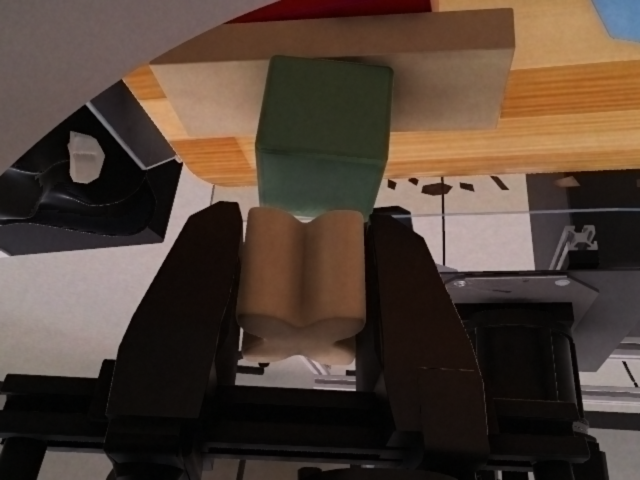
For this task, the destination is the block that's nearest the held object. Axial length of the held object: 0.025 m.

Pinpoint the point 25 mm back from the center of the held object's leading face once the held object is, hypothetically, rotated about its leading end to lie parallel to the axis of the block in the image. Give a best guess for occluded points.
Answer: (291, 347)

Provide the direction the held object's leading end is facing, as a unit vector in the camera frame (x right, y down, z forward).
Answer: [0.02, -0.83, 0.56]

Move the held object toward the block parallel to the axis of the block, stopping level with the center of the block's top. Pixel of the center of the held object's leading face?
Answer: (310, 190)

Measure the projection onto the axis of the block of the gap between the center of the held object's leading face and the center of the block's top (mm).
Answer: 13 mm

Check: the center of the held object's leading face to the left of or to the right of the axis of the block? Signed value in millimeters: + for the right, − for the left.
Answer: -2

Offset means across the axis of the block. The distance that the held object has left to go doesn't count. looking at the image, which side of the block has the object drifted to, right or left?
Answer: left

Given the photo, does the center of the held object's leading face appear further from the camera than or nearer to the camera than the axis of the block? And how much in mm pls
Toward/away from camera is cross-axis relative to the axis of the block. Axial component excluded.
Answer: 0 mm

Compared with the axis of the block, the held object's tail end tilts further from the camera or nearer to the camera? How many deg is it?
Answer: Nearer, 7.5°

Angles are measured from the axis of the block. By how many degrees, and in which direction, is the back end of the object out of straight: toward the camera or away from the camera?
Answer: 7.5°, toward the camera

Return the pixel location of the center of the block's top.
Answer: (316, 191)

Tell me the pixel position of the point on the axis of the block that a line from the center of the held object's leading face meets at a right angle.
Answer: (311, 240)

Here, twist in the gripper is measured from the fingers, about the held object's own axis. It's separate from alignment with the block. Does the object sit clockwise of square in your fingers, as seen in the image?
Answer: No

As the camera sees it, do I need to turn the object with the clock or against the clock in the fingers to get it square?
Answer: with

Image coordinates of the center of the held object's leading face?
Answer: (304, 239)
